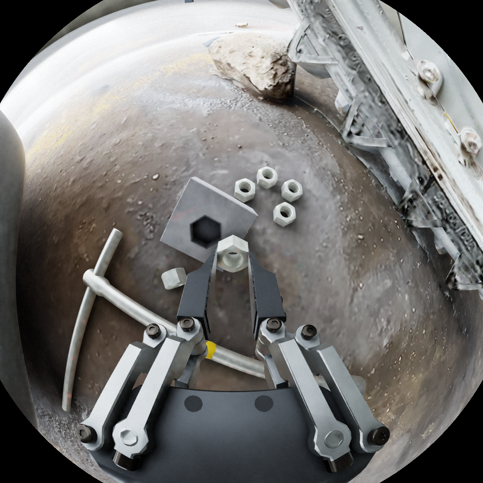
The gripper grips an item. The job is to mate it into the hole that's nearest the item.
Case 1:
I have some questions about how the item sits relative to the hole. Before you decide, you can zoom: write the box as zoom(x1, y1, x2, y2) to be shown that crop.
zoom(170, 170, 310, 310)
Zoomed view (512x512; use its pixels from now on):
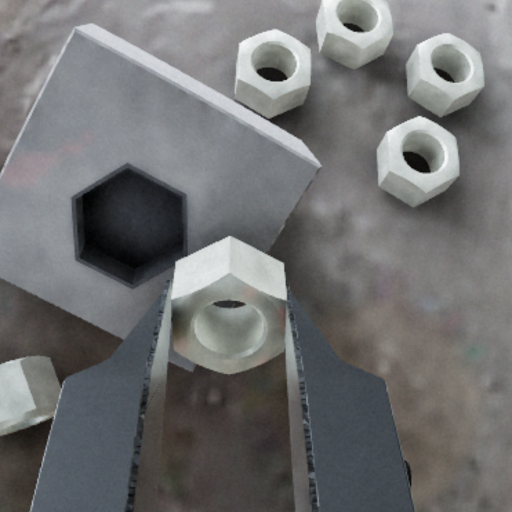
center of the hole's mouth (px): (129,227)
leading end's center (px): (229,283)
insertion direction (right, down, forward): [-0.10, -0.36, 0.93]
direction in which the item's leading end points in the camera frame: [-0.03, -0.55, 0.83]
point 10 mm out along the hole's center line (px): (125,245)
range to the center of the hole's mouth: 13.4 cm
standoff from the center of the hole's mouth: 5.7 mm
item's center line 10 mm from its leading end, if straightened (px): (233,305)
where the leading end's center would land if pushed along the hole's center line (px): (227,271)
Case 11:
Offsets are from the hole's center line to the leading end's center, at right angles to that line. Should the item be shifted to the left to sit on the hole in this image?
Yes
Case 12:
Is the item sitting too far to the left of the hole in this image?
No
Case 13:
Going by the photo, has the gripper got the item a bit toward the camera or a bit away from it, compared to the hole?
A bit away from the camera, 8.5 mm.
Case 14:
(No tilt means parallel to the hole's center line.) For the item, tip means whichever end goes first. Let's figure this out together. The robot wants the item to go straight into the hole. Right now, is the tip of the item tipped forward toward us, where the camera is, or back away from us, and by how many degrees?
Forward toward us, 13 degrees.
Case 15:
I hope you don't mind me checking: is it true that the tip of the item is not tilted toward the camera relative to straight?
No
